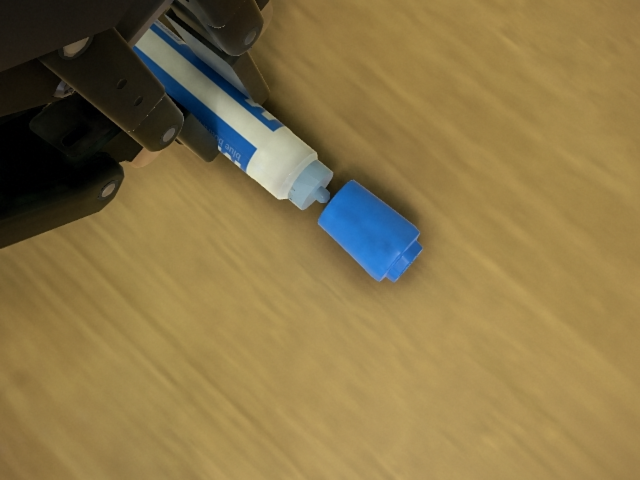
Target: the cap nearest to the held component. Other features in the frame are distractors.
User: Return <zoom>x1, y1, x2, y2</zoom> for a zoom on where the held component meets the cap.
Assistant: <zoom>200, 80, 380, 260</zoom>
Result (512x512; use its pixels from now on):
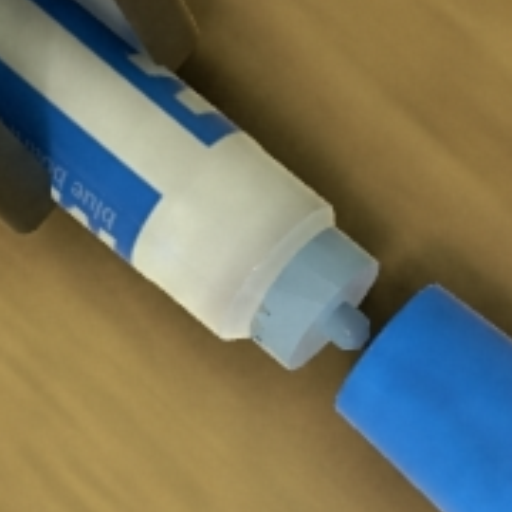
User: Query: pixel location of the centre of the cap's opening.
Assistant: (385, 345)
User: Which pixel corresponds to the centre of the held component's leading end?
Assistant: (365, 342)
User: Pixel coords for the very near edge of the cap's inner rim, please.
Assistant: (376, 338)
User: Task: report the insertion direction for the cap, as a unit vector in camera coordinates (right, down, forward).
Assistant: [0.76, 0.64, -0.13]
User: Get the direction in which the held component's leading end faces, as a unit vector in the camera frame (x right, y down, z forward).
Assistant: [0.75, 0.64, -0.14]
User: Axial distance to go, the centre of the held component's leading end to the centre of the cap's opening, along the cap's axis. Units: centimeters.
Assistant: 0.2 cm
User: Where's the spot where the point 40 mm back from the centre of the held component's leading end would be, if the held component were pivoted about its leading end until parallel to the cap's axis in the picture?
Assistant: (63, 90)
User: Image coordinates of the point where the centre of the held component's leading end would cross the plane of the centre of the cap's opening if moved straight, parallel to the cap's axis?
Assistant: (377, 352)
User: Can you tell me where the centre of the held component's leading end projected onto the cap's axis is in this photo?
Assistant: (373, 336)
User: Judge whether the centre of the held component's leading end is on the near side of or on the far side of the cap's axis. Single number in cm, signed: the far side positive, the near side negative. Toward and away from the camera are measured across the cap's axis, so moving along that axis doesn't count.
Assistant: -0.1
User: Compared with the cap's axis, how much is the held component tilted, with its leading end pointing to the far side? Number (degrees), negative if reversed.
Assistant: -0.4
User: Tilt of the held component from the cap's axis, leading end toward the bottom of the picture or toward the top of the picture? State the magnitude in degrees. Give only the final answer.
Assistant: Down, 0.1°
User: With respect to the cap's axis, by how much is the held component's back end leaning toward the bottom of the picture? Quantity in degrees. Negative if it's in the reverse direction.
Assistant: -0.1
